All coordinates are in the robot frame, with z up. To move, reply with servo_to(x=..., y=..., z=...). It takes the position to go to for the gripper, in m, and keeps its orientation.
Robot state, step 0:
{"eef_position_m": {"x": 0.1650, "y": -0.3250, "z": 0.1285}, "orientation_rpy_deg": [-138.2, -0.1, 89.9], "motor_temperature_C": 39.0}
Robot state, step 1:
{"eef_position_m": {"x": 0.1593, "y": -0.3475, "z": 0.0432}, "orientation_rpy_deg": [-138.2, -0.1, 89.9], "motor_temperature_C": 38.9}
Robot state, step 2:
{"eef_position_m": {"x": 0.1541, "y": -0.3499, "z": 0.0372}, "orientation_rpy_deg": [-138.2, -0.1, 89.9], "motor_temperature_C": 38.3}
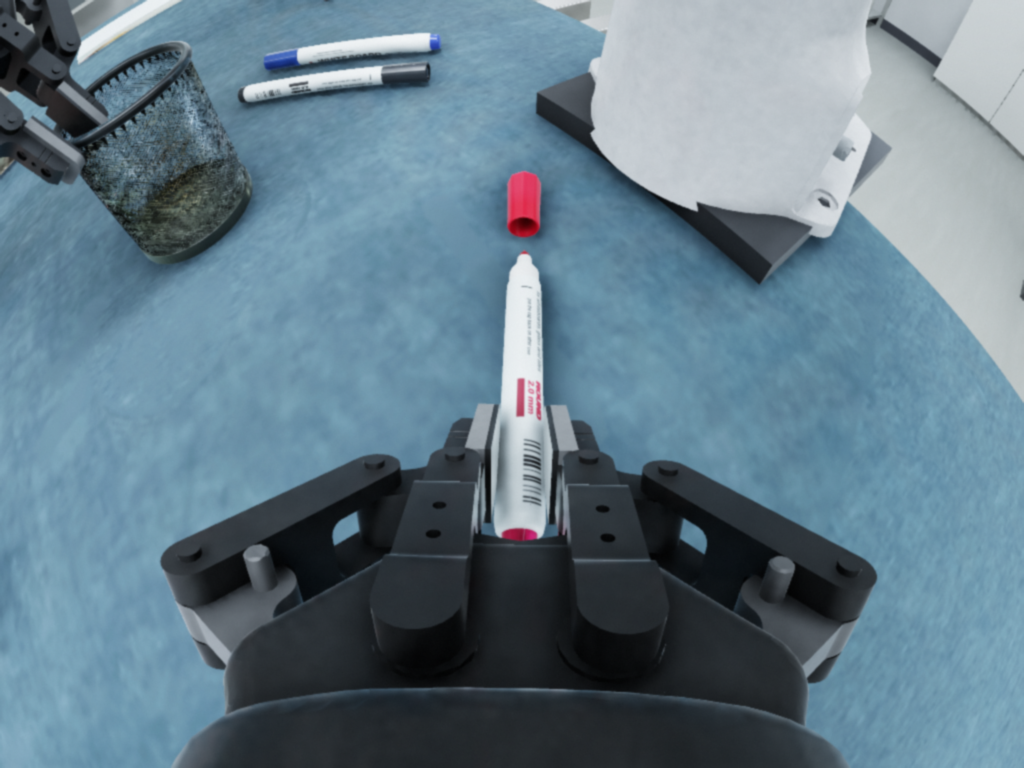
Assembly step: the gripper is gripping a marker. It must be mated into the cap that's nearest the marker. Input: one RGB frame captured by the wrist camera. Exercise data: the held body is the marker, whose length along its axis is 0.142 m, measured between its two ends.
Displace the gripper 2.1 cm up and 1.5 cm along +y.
servo_to(x=0.1541, y=-0.3349, z=0.0582)
